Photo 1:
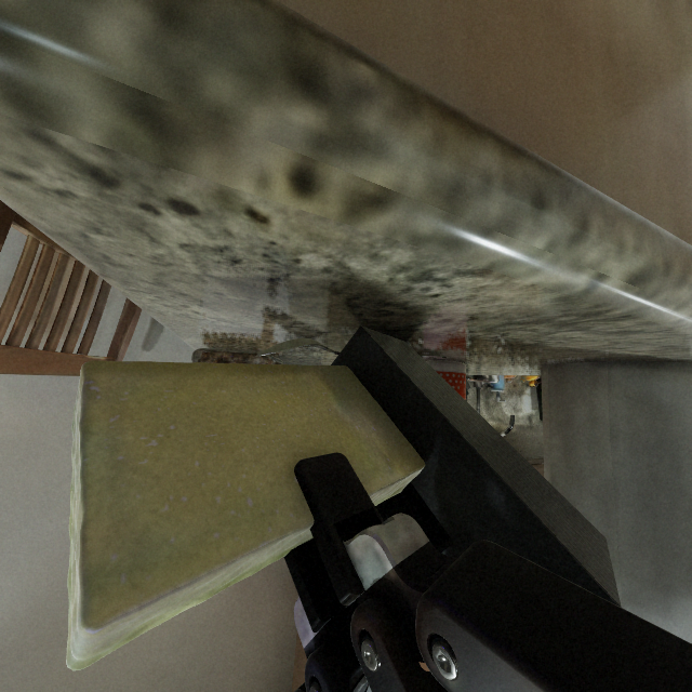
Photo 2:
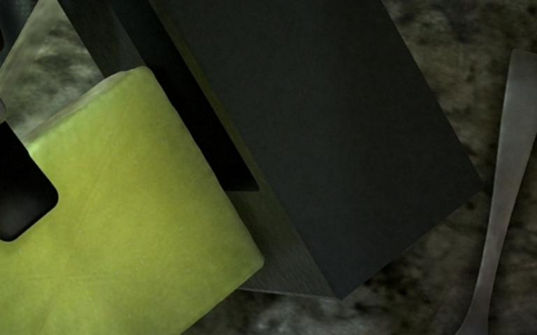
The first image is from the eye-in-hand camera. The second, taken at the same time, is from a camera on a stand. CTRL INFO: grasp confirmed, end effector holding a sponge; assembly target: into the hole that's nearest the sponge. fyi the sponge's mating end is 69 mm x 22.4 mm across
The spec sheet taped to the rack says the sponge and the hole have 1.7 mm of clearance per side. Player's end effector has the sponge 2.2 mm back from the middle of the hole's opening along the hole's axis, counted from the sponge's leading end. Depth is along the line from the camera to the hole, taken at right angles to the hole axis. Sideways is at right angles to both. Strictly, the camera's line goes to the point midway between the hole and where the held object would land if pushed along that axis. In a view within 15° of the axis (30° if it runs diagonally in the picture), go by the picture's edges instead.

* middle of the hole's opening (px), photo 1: [384, 482]
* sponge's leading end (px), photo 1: [372, 422]
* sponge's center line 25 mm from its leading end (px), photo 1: [339, 428]
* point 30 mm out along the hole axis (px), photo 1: [347, 498]
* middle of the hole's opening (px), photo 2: [177, 84]
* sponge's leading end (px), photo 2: [193, 165]
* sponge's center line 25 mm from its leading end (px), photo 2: [130, 213]
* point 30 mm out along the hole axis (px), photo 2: [94, 142]
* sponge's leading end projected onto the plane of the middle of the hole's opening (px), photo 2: [198, 161]
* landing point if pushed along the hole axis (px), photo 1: [374, 421]

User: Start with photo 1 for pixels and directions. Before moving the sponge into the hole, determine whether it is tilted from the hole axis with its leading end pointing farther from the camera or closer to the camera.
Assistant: closer

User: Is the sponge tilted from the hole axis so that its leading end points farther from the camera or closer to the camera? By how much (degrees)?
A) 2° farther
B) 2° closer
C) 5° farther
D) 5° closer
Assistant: D

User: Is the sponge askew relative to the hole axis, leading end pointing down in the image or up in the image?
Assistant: up

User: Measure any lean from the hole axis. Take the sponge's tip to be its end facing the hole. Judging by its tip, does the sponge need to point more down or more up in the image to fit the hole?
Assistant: down

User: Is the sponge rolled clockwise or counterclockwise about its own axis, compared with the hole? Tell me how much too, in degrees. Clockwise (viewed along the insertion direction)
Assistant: 1° counterclockwise

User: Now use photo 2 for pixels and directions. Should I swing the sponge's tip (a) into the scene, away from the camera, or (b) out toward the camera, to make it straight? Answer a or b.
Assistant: b

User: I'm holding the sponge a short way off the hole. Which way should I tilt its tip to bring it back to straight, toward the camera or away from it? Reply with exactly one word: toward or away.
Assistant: toward
